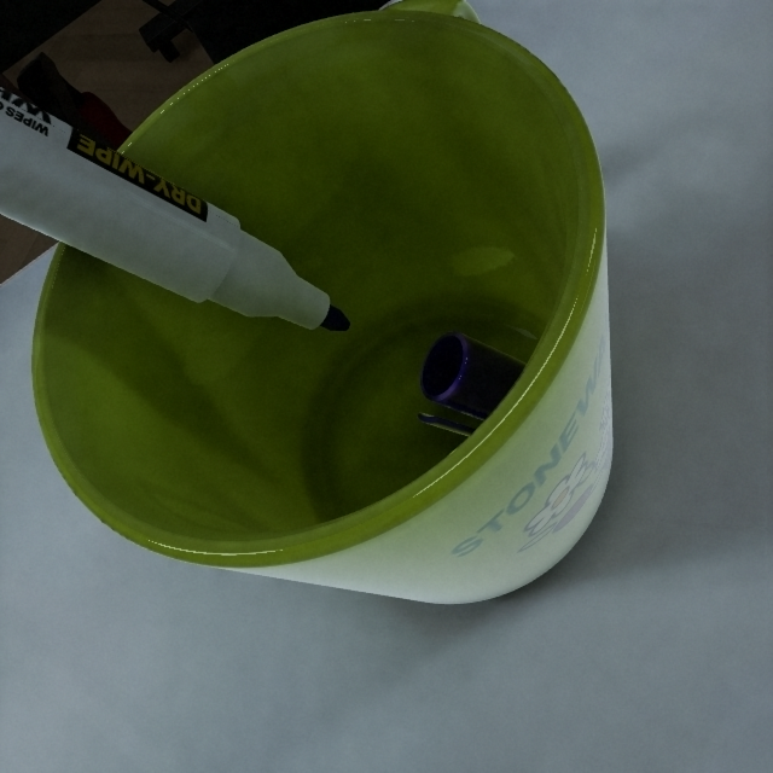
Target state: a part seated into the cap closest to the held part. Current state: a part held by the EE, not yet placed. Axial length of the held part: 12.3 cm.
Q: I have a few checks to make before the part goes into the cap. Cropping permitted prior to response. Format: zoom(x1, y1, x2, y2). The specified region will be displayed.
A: zoom(180, 220, 530, 570)
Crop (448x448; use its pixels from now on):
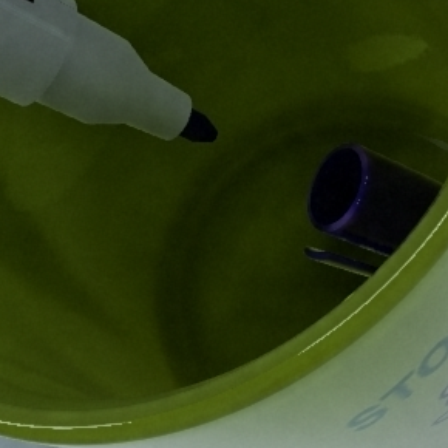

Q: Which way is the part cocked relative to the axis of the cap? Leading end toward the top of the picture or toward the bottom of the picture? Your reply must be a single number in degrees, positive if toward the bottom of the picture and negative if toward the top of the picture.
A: 3.5

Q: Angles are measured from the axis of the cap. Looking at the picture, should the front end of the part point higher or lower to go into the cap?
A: higher

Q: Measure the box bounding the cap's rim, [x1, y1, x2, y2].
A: [310, 148, 362, 224]

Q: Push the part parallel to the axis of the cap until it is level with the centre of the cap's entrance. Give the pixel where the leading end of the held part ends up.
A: [335, 186]

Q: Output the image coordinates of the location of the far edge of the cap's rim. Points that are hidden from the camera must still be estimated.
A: [315, 178]

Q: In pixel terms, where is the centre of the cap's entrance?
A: [335, 186]

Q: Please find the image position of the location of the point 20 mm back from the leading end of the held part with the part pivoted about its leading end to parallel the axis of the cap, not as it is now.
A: [91, 85]

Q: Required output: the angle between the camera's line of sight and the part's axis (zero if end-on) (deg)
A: 58.1

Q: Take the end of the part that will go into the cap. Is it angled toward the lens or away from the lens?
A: Away from the lens

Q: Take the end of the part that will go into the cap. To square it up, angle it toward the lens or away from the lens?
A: Toward the lens

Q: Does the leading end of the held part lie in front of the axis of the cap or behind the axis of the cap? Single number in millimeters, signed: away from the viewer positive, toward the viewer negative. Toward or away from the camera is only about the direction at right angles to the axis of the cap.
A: -0.2

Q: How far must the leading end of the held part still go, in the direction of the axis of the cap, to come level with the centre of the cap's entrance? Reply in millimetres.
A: 23.0 mm

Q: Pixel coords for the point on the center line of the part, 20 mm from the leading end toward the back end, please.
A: [101, 79]

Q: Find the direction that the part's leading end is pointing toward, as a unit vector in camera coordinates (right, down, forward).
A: [0.73, 0.32, 0.61]

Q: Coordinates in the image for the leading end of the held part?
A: [216, 137]

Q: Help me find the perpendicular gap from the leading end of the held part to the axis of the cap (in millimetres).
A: 0.2
